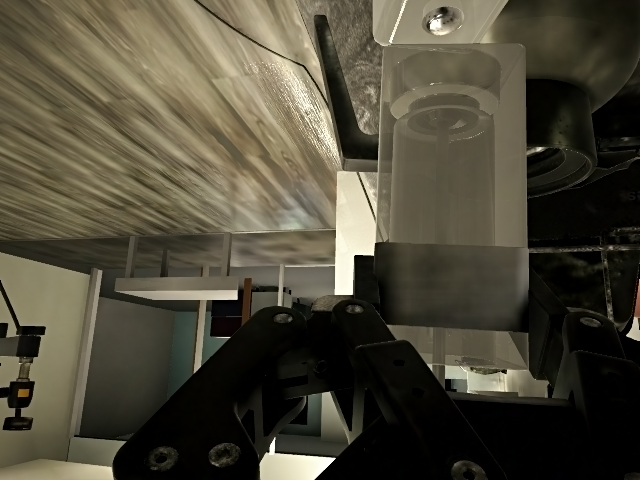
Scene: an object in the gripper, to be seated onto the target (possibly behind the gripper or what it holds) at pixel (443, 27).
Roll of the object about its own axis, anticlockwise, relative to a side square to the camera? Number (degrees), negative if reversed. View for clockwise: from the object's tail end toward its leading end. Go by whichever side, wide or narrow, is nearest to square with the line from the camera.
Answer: -8.2
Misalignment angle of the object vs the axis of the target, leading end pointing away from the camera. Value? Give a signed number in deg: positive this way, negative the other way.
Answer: -5.1
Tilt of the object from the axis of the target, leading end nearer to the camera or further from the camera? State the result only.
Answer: Nearer
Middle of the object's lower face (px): (443, 76)
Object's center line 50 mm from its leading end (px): (441, 205)
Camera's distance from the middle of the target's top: 20.9 cm
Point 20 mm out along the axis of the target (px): (444, 72)
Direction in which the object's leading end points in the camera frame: [0.05, -0.99, 0.15]
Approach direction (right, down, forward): [0.03, -0.97, 0.25]
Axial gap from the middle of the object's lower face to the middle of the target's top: 22 mm
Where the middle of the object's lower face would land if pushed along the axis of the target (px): (441, 26)
